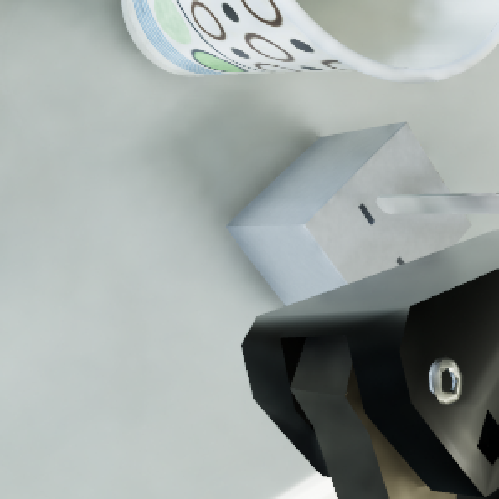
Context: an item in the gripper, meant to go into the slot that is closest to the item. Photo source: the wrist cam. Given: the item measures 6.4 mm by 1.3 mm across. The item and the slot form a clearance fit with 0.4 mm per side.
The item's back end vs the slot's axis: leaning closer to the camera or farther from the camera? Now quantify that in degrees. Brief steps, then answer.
If it were straight, the item would be seen about 38° from end-on
It's seen about 38° from end-on
Its back end leans 38 - 38 = 0°
Answer: 0°
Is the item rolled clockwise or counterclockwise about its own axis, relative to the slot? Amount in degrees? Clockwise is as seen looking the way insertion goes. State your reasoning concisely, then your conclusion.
Across its leading end, its midline runs from (374, 197) to (383, 211)
Matched to the slot, that would run from (374, 196) to (383, 211)
So it's rolled about 1° counterclockwise
Answer: counterclockwise, 1°
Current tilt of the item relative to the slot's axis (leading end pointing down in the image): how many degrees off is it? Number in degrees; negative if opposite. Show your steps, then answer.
Leading end at (378, 204)
30 mm back along its center line: (448, 203)
If it were straight, that would be at (447, 199)
The difference has a component of 4.4 px down in the image
At about 3.76 px/mm, that's 4.4 / 3.76 = 1.2 mm
Its back end leans asin(1.2 / 30) = 2° that way, so its leading end points up in the image
Answer: -2
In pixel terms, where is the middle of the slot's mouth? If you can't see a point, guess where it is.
(366, 214)
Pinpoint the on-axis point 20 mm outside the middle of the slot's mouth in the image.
(409, 212)
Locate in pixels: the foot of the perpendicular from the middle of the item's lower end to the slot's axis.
(378, 213)
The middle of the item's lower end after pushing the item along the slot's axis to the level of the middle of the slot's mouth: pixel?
(367, 205)
